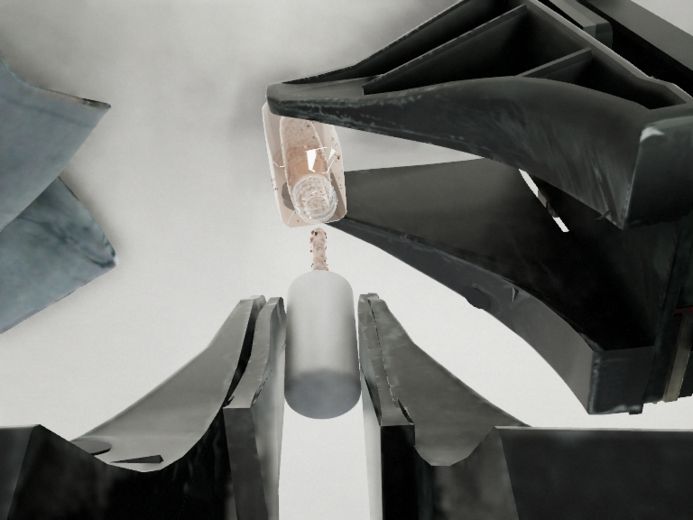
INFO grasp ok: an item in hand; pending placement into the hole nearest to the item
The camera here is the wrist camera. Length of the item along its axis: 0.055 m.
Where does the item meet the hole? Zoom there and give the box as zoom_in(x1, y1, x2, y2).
zoom_in(250, 160, 410, 320)
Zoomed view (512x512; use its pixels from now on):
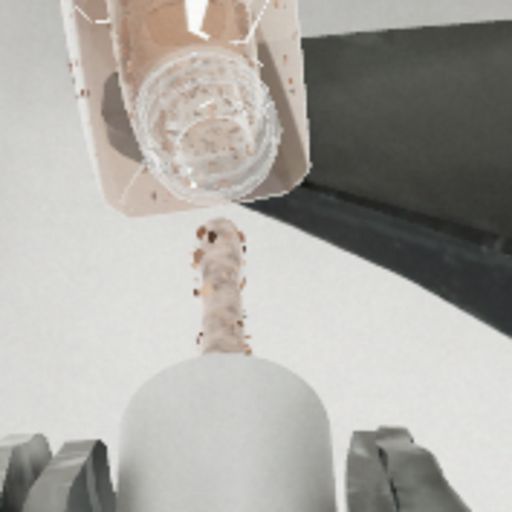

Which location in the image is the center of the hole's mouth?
[214, 152]

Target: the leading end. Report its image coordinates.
[218, 234]

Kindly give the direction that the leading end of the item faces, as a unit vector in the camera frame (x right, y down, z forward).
[-0.05, -0.60, 0.80]

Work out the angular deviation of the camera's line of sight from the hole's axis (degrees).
30.3 deg

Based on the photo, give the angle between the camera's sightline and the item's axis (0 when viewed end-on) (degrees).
34.6 deg

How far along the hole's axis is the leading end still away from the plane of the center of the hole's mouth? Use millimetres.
14 mm

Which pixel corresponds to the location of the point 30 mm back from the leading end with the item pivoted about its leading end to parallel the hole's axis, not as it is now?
[277, 466]

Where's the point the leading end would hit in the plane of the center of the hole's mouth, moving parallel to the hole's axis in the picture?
[196, 148]

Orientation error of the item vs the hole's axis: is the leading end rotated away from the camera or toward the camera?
toward

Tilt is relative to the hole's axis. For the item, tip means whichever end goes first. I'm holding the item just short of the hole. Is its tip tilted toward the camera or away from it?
Toward the camera.

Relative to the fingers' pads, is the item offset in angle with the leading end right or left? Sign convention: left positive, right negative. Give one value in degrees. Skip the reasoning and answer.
1.4

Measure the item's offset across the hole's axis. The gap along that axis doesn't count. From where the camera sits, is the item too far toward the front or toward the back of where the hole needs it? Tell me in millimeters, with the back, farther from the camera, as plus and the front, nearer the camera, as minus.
-1 mm

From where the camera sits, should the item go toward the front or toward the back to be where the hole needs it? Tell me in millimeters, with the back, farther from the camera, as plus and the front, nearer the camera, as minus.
+1 mm

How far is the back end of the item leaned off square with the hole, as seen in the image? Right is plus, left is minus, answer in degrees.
-7.1°

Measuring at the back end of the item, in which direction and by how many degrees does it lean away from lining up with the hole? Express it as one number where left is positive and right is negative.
+7.1°

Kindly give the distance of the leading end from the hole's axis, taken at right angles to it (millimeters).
2 mm
